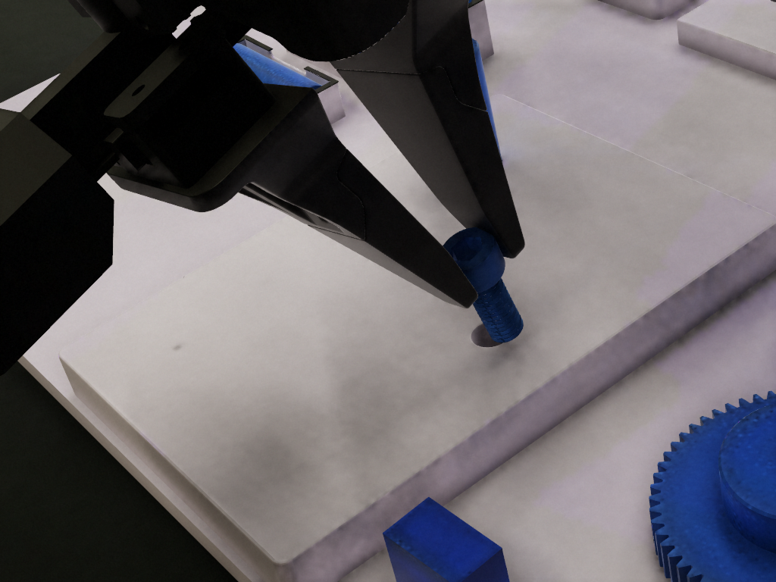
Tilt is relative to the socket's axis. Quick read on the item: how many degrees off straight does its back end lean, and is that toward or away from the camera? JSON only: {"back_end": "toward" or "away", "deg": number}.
{"back_end": "toward", "deg": 8}
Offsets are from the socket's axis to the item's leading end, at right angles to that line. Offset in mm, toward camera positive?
5.0 mm
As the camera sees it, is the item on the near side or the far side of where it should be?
the near side
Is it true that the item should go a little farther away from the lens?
Yes
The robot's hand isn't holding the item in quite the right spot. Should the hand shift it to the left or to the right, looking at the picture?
It should shift it to the left.
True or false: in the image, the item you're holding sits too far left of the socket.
False
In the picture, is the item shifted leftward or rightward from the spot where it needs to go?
It's shifted rightward.
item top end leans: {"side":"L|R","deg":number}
{"side":"L","deg":11}
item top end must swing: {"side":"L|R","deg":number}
{"side":"R","deg":11}
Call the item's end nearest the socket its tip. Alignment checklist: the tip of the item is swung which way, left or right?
right
